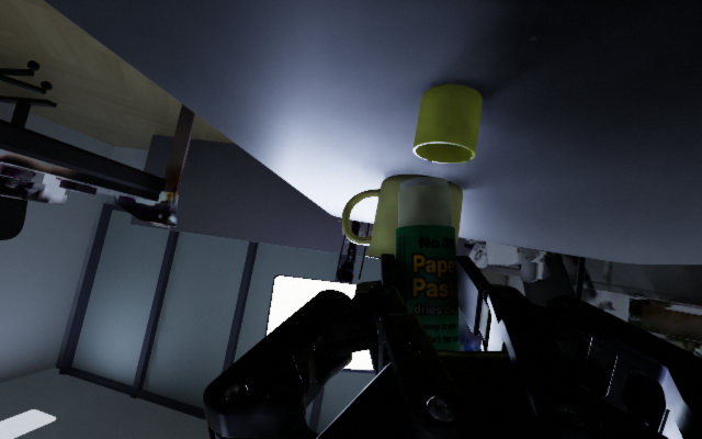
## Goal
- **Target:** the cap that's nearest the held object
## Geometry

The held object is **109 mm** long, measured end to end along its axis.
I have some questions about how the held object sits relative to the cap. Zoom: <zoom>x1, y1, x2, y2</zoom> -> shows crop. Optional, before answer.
<zoom>280, 90, 550, 360</zoom>
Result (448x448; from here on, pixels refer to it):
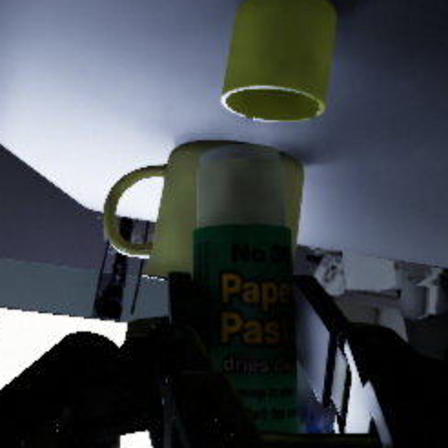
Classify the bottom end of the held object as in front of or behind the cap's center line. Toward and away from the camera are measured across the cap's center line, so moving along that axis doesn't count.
Behind
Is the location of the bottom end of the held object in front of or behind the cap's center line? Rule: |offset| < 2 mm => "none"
Behind
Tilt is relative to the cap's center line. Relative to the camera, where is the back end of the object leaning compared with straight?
Toward the camera
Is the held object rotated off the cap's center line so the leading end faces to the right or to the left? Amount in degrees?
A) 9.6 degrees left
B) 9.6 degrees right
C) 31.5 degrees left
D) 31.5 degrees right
A
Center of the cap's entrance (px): (271, 105)
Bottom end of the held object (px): (239, 154)
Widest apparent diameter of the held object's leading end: 80 px
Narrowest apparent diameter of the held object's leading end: 22 px
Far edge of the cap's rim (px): (268, 120)
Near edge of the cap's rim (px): (275, 88)
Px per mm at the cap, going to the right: 3.4
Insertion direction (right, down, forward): [0.17, -0.98, 0.11]
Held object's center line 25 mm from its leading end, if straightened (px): (227, 232)
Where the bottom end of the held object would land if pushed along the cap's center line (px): (245, 112)
